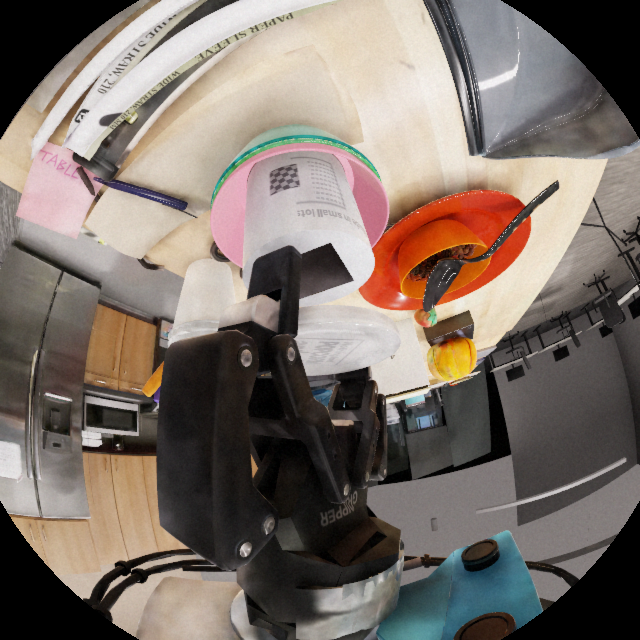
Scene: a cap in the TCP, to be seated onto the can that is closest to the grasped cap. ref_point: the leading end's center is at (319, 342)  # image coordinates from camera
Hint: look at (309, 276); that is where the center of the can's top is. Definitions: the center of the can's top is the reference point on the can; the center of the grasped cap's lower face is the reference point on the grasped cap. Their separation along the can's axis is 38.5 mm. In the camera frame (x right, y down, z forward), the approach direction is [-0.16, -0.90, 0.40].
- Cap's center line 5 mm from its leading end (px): (320, 352)
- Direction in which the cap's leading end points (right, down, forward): [-0.07, -0.90, 0.43]
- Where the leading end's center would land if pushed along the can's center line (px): (308, 278)
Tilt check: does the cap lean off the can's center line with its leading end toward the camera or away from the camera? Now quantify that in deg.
Away, 2°
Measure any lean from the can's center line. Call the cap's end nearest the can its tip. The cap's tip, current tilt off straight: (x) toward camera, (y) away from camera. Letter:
y
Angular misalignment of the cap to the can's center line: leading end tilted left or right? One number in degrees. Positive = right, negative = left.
+5
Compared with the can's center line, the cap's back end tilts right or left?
Left
